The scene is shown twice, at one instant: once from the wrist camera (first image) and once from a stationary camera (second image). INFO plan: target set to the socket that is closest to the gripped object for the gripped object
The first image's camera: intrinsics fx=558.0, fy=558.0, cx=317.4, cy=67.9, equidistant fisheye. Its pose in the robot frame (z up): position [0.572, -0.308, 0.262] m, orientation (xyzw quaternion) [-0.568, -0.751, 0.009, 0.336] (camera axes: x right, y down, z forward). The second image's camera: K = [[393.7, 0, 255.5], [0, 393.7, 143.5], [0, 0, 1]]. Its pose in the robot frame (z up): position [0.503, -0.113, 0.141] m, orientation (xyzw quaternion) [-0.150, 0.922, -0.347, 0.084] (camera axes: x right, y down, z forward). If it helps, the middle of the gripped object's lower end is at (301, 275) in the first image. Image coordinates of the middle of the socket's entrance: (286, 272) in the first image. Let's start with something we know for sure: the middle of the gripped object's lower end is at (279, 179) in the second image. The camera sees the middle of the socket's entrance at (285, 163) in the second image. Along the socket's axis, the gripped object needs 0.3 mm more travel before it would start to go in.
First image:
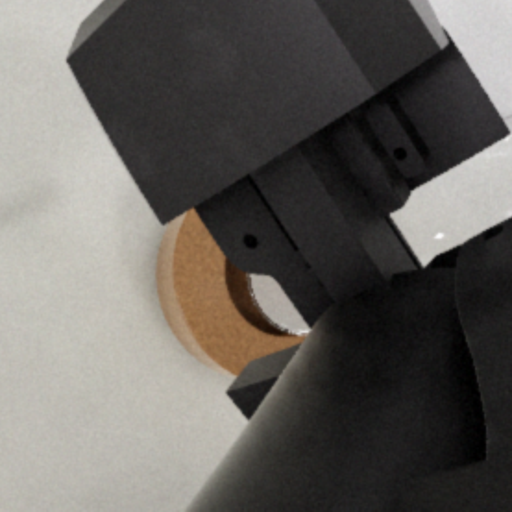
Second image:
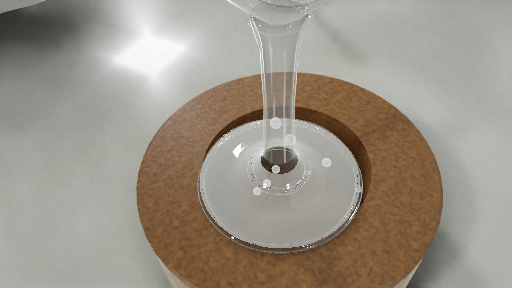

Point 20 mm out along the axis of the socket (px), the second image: (285, 123)
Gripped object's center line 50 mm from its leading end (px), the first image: (362, 263)

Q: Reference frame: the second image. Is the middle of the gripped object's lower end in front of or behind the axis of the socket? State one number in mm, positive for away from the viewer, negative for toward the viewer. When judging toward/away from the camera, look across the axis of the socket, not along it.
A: -8

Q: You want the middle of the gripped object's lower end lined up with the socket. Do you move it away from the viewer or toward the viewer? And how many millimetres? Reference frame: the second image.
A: Away, 8 mm

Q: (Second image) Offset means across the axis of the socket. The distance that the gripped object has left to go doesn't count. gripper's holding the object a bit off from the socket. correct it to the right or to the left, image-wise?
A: to the right

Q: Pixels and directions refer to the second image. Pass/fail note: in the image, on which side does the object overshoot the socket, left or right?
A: Left

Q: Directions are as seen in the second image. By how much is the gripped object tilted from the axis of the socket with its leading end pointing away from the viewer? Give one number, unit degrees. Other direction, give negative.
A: 0
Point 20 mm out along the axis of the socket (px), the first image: (307, 268)
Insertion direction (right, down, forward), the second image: [0.05, 0.67, 0.74]
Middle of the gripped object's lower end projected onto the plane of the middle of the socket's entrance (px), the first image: (301, 275)
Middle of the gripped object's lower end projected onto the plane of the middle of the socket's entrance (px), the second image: (279, 180)

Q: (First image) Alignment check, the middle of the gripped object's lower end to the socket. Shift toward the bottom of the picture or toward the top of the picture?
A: Up
